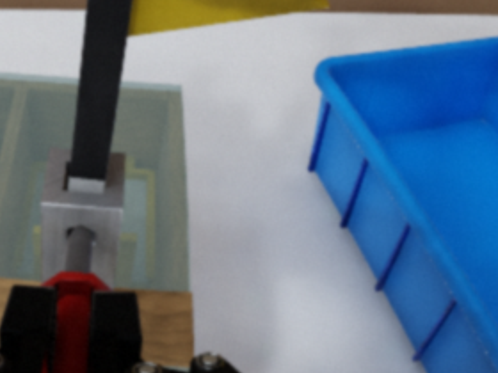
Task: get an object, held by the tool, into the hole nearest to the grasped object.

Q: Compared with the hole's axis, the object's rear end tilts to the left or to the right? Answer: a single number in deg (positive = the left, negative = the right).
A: -1
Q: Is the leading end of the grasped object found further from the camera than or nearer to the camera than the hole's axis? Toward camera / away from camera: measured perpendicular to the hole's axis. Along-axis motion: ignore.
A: Nearer
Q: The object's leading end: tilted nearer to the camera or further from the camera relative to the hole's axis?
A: Further
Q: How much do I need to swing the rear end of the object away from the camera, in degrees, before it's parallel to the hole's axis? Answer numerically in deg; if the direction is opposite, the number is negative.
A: 16
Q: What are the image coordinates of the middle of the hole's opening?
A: (80, 237)
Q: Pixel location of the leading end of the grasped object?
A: (80, 229)
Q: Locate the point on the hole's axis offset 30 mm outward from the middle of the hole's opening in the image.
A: (69, 338)
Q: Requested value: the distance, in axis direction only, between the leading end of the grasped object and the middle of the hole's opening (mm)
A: 3
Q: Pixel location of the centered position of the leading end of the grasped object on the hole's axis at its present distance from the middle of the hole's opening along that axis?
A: (79, 245)
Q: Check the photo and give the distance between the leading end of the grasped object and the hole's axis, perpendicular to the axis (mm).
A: 7
